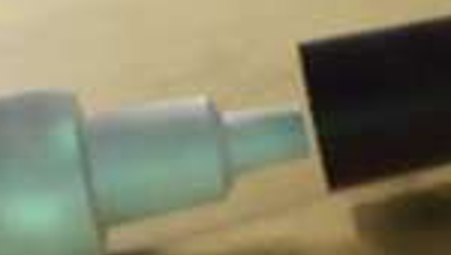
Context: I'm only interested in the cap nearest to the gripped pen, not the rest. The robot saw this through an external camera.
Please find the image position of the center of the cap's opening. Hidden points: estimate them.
(313, 118)
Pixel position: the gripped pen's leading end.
(305, 130)
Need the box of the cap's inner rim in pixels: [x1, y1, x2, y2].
[299, 57, 326, 180]
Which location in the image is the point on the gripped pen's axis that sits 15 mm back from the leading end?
(146, 162)
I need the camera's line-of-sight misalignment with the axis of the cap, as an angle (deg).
89°
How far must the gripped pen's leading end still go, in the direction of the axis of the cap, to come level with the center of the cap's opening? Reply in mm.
1 mm
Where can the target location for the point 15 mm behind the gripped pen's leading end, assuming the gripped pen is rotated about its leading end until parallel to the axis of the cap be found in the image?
(146, 163)
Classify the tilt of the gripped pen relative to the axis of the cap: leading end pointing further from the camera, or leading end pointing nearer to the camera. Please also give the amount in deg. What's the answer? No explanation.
further, 1°
